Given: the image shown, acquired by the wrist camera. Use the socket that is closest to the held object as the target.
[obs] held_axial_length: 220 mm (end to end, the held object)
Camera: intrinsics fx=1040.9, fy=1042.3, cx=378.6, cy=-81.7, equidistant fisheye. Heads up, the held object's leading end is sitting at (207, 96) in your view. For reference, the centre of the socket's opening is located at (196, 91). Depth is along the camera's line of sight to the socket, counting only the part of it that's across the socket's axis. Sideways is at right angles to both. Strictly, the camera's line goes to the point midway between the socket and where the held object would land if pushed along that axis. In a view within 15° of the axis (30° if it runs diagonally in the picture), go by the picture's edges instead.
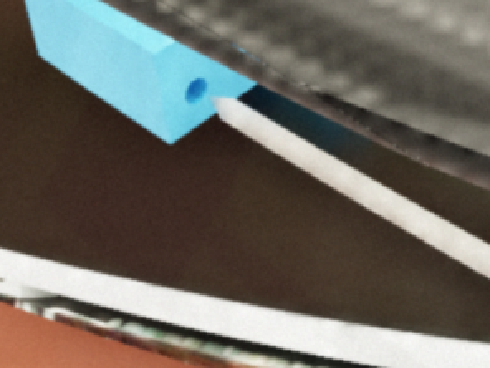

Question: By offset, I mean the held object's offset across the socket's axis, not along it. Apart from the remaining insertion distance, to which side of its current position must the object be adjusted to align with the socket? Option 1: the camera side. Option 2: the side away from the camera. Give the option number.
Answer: 1

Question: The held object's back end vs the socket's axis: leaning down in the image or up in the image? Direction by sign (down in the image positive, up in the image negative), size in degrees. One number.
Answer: 0.9

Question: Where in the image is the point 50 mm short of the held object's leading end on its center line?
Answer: (400, 211)

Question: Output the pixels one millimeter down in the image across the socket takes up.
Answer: 5.0

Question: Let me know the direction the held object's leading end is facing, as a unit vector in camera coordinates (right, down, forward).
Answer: [-0.76, -0.30, 0.57]

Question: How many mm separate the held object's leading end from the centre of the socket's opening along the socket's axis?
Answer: 0 mm

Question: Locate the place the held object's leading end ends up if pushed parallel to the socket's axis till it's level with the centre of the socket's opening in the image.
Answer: (206, 95)
